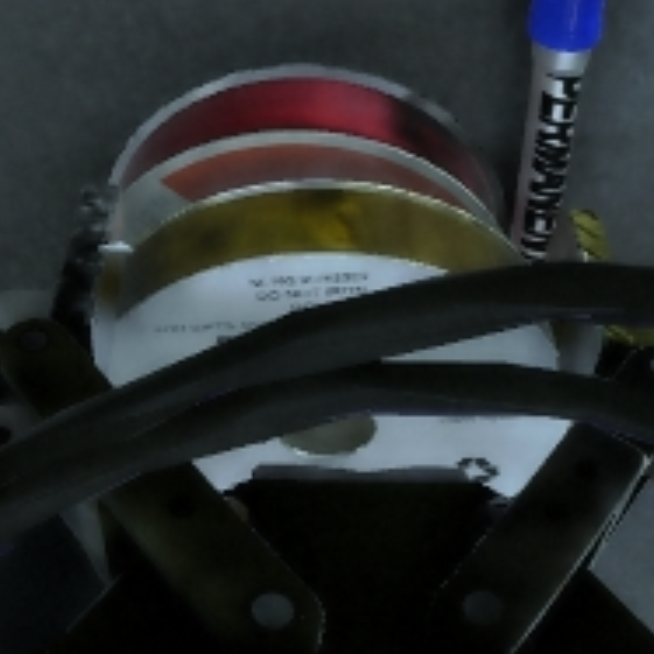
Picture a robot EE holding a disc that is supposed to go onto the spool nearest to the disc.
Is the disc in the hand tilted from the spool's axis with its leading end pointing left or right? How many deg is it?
1° left

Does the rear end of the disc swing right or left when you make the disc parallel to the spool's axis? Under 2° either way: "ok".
ok

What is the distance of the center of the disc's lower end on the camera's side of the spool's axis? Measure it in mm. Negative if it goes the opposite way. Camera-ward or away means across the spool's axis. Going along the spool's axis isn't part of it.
1.5

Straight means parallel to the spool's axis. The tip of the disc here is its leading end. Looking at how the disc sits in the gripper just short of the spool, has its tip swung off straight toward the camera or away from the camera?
Its tip has swung 2° toward the camera.
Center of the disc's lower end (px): [321, 352]
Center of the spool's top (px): [298, 312]
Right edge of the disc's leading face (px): [547, 355]
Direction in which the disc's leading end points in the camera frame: [0.01, -0.59, 0.80]
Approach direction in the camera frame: [0.03, -0.57, 0.82]
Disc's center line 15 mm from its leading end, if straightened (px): [320, 406]
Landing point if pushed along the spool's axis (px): [323, 309]
